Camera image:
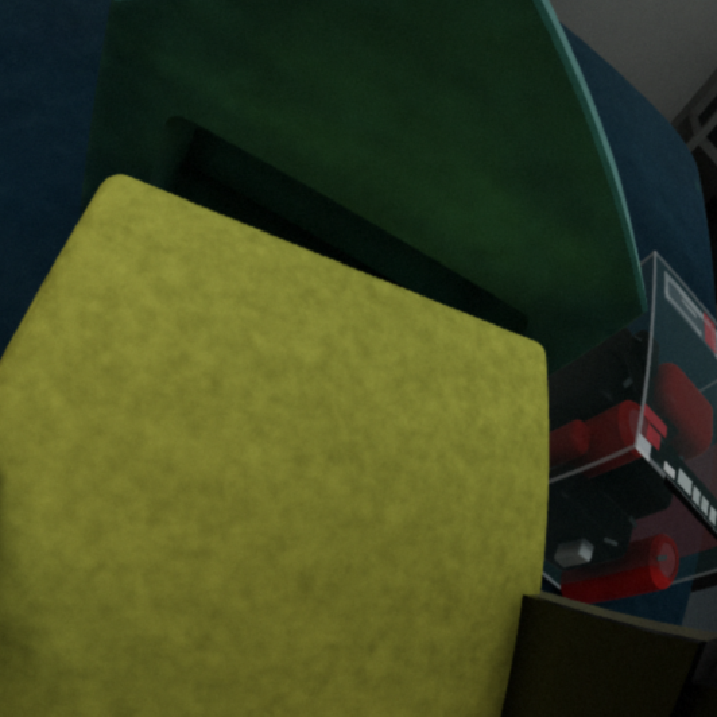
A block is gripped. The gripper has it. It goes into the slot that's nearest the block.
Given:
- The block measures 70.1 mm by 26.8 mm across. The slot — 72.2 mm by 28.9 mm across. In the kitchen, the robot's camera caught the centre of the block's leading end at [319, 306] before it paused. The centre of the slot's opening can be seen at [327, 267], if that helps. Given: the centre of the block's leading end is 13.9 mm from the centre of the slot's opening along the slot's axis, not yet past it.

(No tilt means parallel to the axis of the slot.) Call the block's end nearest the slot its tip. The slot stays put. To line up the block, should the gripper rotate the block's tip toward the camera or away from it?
Rotate the tip 4° away from the camera.
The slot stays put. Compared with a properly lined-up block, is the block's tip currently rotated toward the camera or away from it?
The tip is rotated 4° toward the camera.
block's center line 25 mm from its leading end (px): [283, 465]
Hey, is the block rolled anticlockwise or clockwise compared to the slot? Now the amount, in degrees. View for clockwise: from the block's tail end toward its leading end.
0°
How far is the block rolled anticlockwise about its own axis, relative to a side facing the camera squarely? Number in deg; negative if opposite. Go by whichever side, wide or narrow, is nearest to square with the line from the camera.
-19
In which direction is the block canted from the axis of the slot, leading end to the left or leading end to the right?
left
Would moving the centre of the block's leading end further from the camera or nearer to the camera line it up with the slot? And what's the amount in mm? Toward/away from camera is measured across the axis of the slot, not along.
6.9 mm further
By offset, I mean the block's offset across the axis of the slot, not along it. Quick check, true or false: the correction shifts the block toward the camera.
False
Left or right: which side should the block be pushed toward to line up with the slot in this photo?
left
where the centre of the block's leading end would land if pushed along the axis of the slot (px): [343, 245]
